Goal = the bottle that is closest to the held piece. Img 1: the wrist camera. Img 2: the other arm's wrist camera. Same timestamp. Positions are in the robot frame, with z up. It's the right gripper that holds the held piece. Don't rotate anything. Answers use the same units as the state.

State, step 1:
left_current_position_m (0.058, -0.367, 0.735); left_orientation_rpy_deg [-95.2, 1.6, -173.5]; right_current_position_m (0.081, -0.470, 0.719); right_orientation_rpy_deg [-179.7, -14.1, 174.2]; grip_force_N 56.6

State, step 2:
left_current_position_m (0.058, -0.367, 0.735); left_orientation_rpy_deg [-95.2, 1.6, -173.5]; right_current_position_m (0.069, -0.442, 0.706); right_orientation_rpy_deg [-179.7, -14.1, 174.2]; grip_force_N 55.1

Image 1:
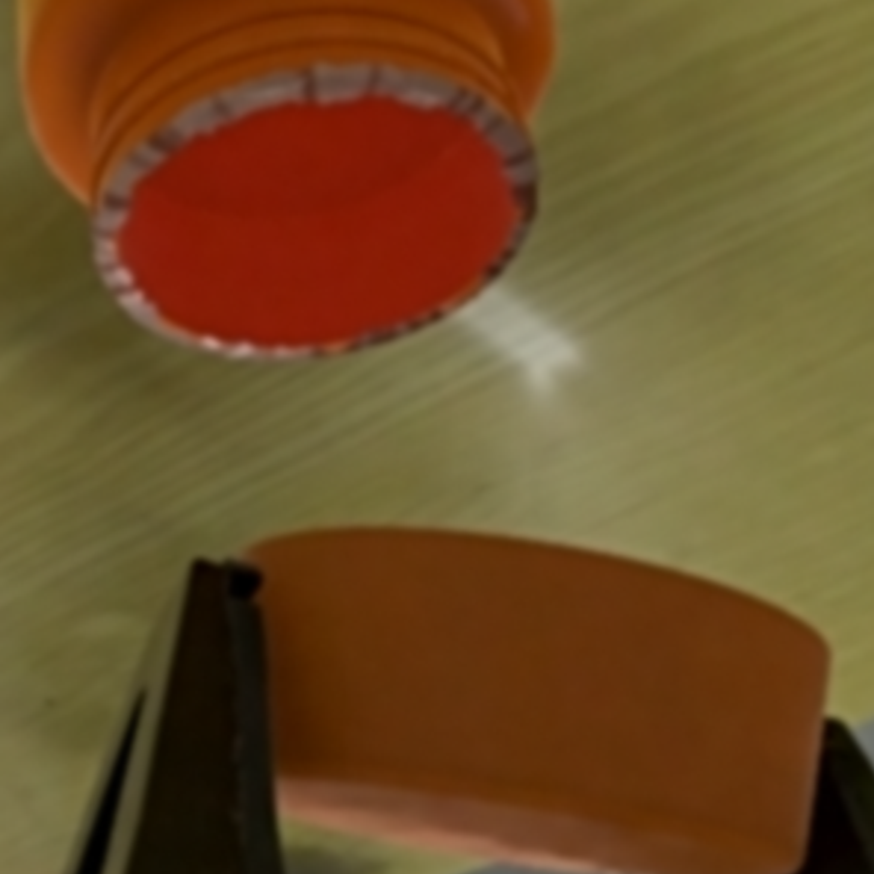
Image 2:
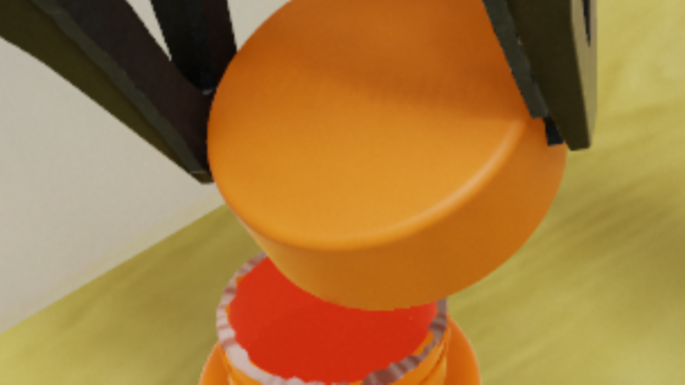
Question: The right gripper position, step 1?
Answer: (0.081, -0.470, 0.719)
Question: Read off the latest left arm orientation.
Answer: [-95.2, 1.6, -173.5]
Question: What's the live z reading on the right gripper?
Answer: 0.706
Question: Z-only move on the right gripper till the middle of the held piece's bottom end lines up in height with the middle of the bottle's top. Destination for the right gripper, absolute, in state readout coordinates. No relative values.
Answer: (0.069, -0.442, 0.670)
